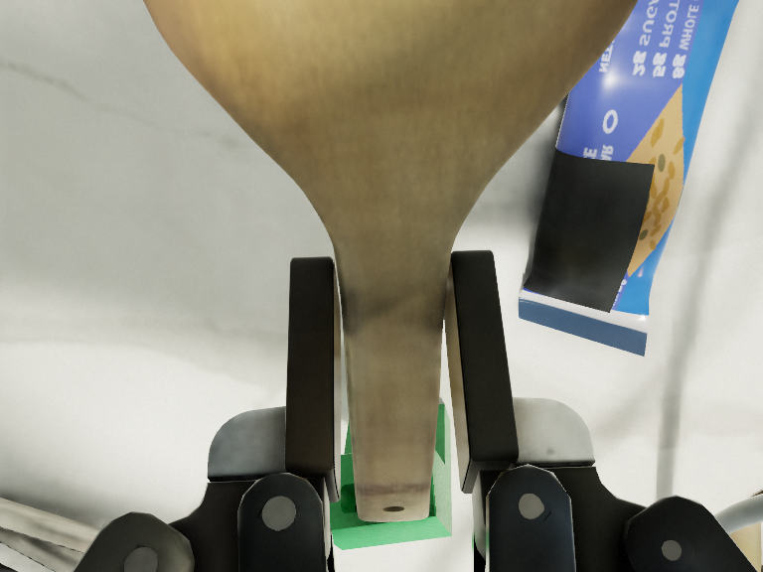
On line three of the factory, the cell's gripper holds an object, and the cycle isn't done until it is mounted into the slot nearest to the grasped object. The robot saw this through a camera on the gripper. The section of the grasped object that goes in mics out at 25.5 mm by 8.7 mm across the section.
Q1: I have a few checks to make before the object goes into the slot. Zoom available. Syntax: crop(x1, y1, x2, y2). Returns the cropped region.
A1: crop(200, 292, 480, 572)
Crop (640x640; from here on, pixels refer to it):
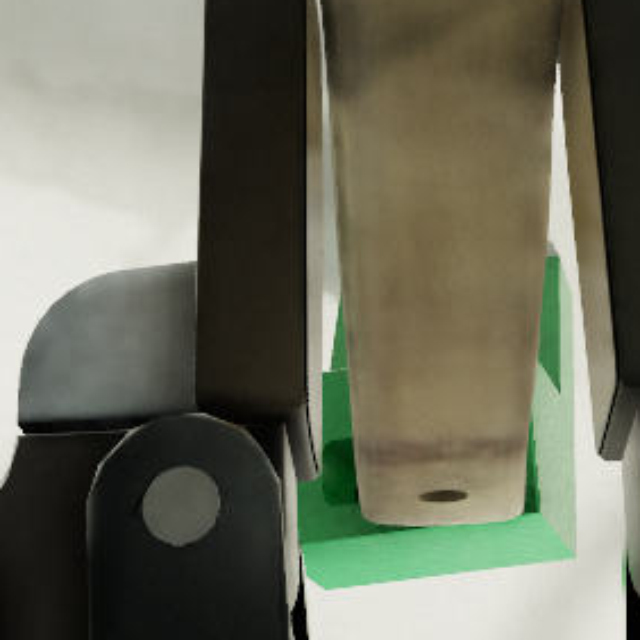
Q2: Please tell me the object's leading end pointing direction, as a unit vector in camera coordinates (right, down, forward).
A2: [0.02, 0.51, 0.86]
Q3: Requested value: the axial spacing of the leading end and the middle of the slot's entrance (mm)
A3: 1.1 mm
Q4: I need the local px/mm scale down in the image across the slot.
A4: 6.1
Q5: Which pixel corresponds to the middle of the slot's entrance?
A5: [403, 462]
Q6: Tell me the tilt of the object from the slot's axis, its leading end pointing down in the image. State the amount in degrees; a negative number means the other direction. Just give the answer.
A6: -2
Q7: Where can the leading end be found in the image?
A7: [444, 499]
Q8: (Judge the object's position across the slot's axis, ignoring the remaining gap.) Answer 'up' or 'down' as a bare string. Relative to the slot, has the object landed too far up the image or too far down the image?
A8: down
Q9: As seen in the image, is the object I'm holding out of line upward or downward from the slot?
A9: downward
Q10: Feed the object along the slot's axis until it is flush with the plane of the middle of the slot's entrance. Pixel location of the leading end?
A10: [446, 501]
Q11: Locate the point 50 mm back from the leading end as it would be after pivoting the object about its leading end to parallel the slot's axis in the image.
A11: [347, 398]
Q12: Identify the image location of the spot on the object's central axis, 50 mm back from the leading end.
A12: [444, 404]
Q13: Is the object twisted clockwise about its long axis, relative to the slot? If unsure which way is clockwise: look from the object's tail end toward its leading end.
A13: yes
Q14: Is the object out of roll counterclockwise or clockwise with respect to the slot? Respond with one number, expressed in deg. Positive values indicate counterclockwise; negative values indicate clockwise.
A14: -2
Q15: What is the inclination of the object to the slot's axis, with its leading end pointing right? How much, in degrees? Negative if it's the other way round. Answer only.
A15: -15
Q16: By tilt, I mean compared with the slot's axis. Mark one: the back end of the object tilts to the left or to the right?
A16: right
